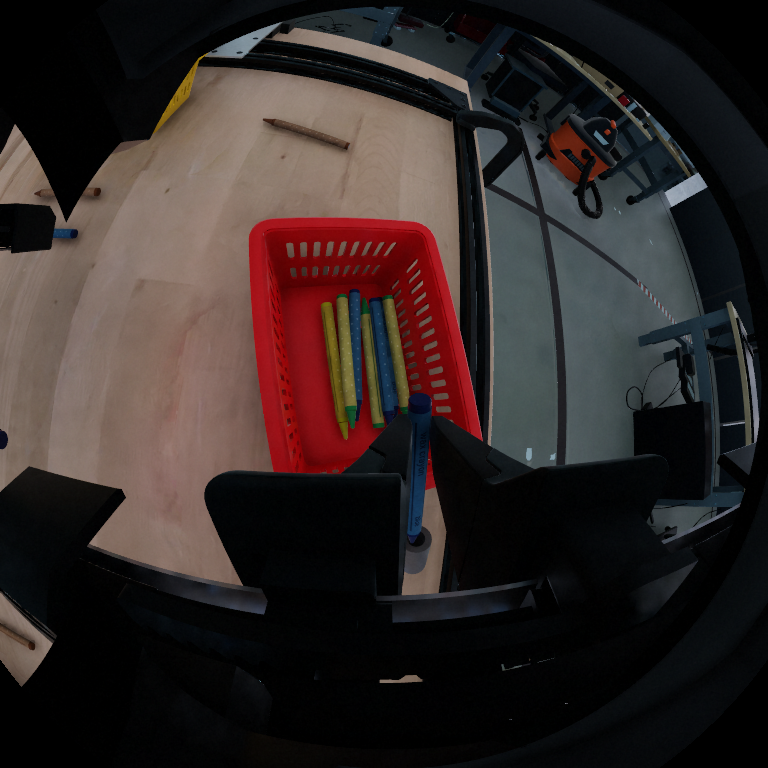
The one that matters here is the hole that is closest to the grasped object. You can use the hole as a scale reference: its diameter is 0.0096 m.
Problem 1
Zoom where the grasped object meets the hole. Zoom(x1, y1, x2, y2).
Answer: zoom(360, 470, 460, 570)
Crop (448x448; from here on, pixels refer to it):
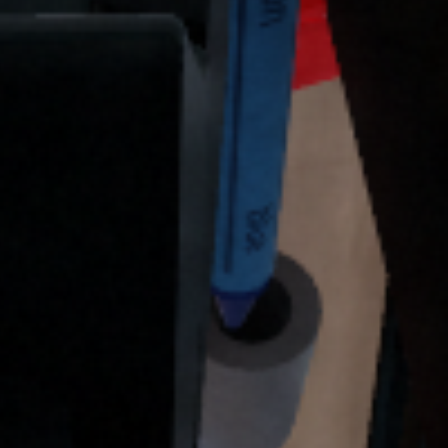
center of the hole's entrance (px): (251, 307)
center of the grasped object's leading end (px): (233, 322)
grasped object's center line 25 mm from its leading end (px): (241, 207)
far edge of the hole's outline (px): (256, 271)
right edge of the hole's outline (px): (292, 311)
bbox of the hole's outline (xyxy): [211, 271, 292, 343]
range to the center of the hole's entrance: 17.8 cm
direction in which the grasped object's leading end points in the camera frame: [0.03, 0.83, 0.55]
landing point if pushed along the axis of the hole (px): (232, 327)
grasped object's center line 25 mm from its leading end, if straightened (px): (244, 230)
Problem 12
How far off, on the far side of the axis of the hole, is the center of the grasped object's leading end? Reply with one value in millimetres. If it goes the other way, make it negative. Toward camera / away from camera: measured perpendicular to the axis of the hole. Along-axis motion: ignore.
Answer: -3
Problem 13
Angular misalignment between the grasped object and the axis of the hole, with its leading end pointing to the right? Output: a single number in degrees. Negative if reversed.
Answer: 1
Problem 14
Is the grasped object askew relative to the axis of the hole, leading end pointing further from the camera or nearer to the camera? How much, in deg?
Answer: 6° nearer
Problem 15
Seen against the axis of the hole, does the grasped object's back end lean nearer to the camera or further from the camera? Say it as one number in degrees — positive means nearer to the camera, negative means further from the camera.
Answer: -6
